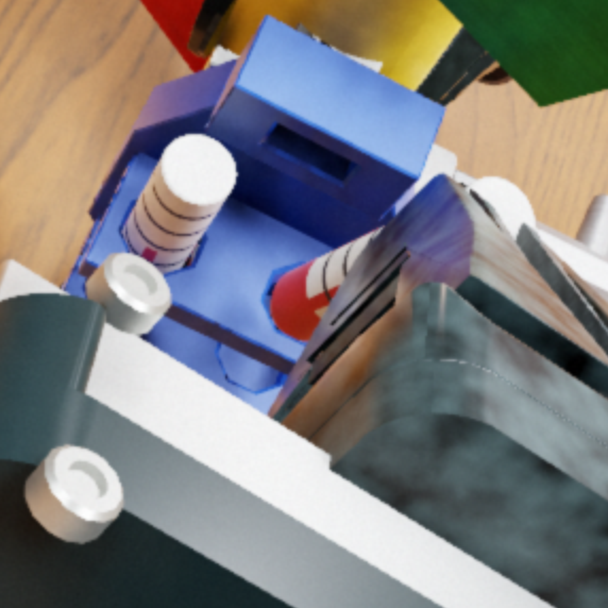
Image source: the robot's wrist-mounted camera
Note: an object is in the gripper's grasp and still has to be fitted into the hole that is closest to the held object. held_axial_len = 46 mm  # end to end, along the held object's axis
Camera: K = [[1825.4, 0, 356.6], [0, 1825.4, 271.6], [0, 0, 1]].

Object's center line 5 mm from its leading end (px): [312, 301]
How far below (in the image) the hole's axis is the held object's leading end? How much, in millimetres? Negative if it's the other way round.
4.8
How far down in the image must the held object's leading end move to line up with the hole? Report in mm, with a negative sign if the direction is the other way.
-4.8
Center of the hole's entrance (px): [303, 303]
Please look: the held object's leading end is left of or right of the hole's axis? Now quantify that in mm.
4.1 mm left
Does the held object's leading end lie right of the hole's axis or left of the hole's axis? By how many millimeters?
4.1 mm left
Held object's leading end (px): [294, 310]
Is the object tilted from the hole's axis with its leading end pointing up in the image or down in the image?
Up
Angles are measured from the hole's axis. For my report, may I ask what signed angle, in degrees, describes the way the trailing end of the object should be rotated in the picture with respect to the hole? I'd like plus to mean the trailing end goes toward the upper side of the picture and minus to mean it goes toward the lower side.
+7°
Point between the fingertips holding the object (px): [441, 238]
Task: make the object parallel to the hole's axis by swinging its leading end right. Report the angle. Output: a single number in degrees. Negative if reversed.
9
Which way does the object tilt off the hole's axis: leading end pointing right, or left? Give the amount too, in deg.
9° left
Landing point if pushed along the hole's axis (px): [272, 334]
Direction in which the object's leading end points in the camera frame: [-0.48, 0.22, 0.85]
